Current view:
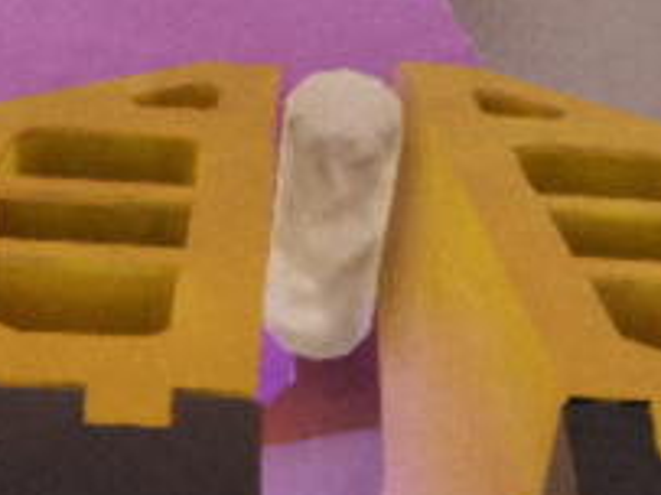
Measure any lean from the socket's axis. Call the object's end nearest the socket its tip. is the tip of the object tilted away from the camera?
yes
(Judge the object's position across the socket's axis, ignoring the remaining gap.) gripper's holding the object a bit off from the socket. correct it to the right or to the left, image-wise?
to the left
